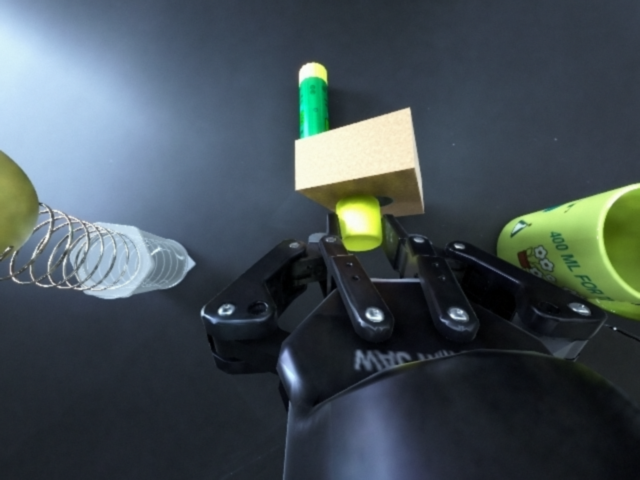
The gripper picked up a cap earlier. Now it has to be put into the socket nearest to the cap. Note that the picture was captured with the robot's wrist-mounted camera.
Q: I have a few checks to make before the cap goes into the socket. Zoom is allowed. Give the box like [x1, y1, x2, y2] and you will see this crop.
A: [290, 110, 440, 260]
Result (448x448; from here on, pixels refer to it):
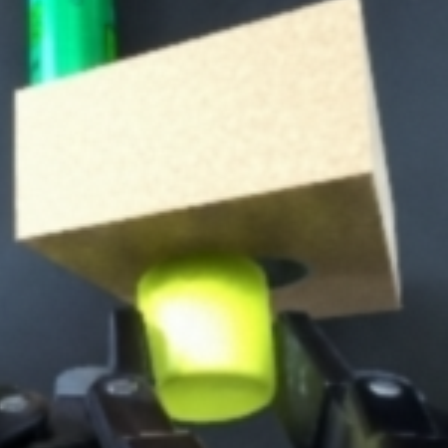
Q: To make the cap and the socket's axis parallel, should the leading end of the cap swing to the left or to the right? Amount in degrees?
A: Right, 1°
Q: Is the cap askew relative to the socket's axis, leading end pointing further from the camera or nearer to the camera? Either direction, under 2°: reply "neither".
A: Further
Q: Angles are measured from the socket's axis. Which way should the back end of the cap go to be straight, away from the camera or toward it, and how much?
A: Away from the camera, 17 degrees.
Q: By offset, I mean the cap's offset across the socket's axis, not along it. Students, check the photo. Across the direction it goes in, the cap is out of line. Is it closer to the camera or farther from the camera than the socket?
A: Closer
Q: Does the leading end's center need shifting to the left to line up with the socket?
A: No
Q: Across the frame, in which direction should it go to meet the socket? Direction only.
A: right
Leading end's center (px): (201, 287)
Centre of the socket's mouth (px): (244, 277)
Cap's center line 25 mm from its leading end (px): (207, 381)
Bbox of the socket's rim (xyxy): [183, 258, 308, 293]
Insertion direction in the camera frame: [-0.02, -0.99, 0.13]
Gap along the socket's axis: 6 mm
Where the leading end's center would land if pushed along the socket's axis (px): (200, 264)
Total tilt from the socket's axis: 17°
